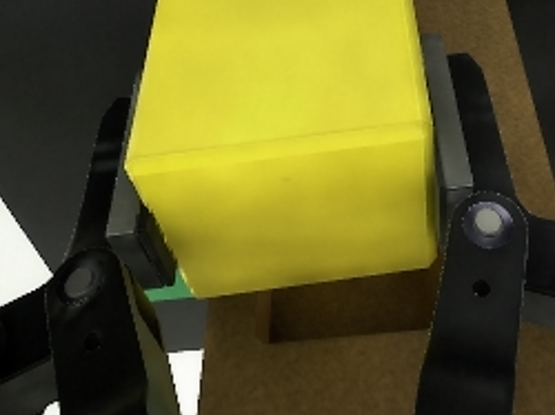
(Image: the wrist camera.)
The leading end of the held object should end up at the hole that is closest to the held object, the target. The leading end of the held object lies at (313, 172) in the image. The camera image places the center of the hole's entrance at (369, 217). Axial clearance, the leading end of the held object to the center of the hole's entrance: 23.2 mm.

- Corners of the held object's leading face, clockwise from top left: (214, 94), (408, 71), (436, 269), (192, 301)
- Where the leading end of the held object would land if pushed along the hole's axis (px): (319, 223)
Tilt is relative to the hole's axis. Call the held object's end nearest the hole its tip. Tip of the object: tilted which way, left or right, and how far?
3.9° to the right
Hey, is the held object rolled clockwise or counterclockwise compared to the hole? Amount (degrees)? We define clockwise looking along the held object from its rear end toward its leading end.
Counterclockwise, 1.1 degrees
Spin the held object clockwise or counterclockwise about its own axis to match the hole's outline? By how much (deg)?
Clockwise, 1.1 degrees
